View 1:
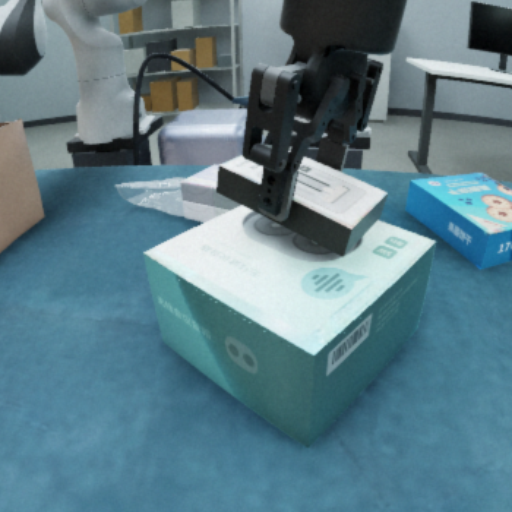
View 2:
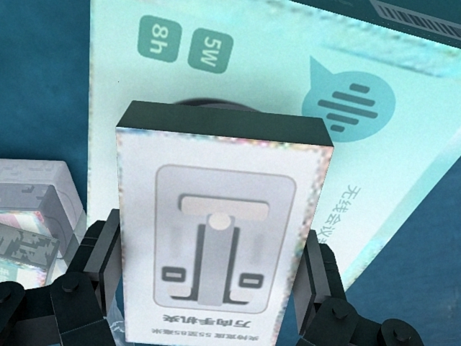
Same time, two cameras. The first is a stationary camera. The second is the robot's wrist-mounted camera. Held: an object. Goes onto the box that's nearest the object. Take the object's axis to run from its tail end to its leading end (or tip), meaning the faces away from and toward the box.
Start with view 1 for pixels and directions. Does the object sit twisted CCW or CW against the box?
It sits twisted 8.0° CCW.
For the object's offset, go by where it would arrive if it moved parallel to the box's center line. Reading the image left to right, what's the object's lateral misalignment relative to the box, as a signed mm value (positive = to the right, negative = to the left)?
+4 mm
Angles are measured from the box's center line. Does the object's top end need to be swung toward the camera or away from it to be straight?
The top end needs to be swung away from the camera.
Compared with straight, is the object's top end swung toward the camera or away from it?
The top end is swung toward the camera.
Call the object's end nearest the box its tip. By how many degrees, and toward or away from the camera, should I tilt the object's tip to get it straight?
5.0 degrees, toward the camera.
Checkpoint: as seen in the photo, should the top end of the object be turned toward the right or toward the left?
left
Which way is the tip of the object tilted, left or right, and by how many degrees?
Left, 10.0 degrees
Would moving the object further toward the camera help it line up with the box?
Yes
